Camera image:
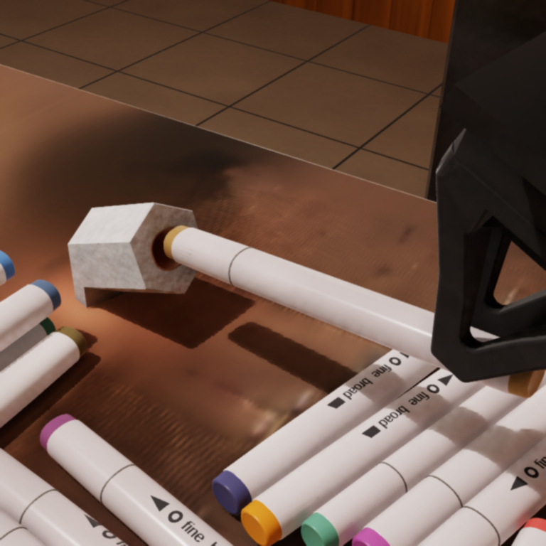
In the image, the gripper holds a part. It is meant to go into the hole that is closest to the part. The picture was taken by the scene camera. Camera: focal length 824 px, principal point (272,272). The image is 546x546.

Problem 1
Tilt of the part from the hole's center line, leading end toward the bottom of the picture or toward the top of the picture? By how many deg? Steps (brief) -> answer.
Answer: Leading end at (175,241)
50 mm back along its center line: (272,277)
If it were straight, that would be at (263,238)
The difference has a component of 40.2 px toward the bottom of the picture
At about 2.79 px/mm, that's 40.2 / 2.79 = 14.4 mm
Its tail end leans asin(14.4 / 50) = 17° that way, so its leading end points toward the top of the picture
Final answer: 17° up
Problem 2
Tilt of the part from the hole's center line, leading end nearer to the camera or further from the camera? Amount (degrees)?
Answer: 8° nearer
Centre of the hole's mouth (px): (169,248)
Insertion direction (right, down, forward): [-0.71, -0.01, 0.71]
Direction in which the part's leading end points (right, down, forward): [-0.77, -0.29, 0.57]
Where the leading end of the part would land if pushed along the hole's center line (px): (166,241)
